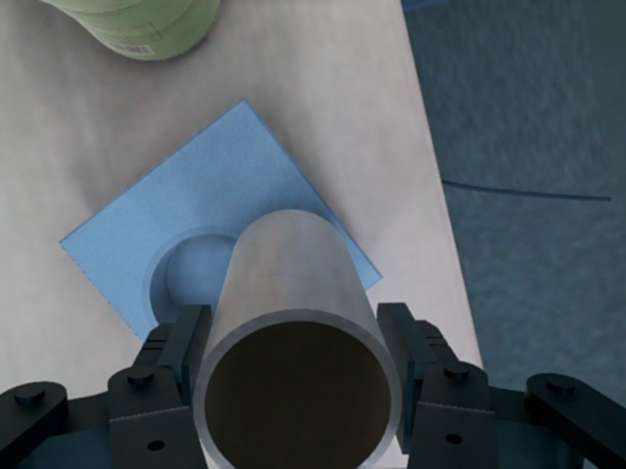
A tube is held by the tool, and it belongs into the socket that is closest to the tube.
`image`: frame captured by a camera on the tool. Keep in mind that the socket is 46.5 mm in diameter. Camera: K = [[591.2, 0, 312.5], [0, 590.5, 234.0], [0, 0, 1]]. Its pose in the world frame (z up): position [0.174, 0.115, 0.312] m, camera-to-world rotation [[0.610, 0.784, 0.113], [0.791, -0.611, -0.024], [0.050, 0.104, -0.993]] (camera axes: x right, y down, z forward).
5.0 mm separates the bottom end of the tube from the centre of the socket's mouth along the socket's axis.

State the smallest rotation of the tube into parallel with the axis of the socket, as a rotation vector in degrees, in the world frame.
[-5, -7, 0]
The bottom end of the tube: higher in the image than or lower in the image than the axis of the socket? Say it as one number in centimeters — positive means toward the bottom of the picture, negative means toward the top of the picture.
-1.08
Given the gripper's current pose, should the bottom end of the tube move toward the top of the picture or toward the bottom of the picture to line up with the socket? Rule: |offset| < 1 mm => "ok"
Down
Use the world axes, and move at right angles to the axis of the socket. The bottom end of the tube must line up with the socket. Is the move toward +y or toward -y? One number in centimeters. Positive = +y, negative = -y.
-3.05
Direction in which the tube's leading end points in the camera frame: [-0.05, -0.25, 0.97]
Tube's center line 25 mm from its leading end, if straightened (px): (292, 279)
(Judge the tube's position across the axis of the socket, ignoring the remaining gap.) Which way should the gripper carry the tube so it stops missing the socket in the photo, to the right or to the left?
It should carry it to the left.
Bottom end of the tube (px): (291, 267)
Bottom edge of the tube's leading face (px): (291, 323)
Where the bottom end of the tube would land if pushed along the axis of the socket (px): (290, 265)
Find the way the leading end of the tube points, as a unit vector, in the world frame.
[-0.12, 0.09, -0.99]
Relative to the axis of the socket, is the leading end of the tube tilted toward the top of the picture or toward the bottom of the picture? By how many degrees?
9° up
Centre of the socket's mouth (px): (211, 294)
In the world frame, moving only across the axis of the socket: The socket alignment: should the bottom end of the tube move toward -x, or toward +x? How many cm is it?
1.00 cm -x
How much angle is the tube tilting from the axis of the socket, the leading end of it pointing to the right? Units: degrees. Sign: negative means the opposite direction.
0
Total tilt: 9°
